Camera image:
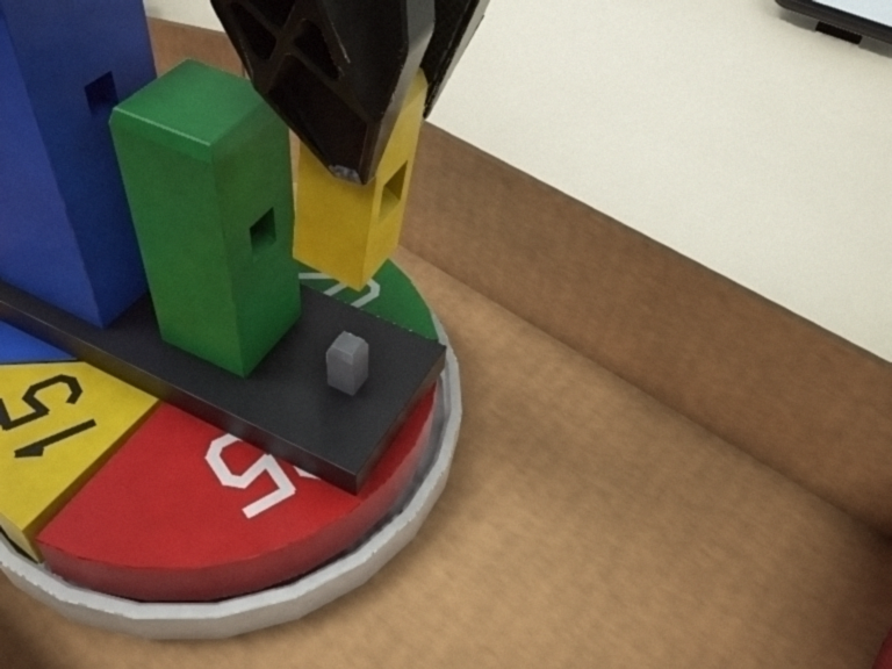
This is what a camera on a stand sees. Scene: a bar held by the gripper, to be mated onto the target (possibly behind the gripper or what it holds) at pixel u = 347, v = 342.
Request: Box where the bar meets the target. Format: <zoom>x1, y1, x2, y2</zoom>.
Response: <zoom>260, 80, 560, 380</zoom>
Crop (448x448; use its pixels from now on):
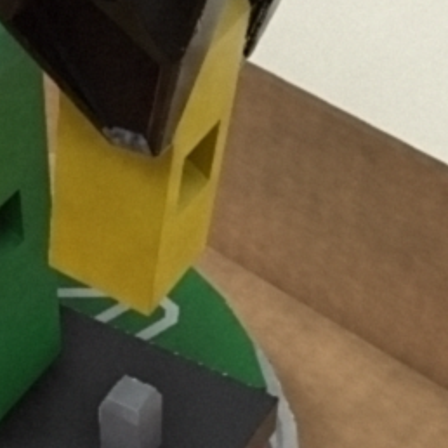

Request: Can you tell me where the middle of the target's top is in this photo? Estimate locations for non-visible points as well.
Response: (130, 392)

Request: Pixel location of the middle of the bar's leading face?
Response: (128, 257)

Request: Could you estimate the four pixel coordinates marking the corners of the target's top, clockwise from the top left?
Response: (123, 371), (159, 386), (138, 414), (101, 397)

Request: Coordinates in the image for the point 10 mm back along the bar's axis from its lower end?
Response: (135, 197)

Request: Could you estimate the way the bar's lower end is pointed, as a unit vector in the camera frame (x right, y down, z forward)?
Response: [-0.18, 0.62, 0.77]

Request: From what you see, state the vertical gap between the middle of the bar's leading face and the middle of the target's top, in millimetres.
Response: 25.4

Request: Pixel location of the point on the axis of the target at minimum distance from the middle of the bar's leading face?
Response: (129, 253)

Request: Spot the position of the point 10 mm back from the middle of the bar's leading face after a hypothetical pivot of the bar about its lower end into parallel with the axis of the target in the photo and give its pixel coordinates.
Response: (127, 193)

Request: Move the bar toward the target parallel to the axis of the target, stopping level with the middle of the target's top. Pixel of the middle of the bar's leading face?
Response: (129, 396)

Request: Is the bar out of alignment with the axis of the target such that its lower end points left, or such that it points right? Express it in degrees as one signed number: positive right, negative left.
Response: -5.3

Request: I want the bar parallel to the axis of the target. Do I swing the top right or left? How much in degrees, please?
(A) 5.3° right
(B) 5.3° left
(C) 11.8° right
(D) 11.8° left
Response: B

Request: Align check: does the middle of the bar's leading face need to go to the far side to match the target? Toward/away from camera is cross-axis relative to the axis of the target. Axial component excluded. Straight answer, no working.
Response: Yes

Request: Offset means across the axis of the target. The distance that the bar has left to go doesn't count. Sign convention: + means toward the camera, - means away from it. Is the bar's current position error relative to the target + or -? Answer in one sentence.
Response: The error is +.

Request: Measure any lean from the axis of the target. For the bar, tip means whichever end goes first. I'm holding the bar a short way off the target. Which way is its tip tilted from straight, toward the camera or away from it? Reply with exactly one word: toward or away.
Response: away

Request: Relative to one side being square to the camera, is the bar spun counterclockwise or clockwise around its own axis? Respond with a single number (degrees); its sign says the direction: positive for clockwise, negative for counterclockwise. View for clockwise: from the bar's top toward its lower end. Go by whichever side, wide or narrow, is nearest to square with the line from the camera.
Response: 25.9
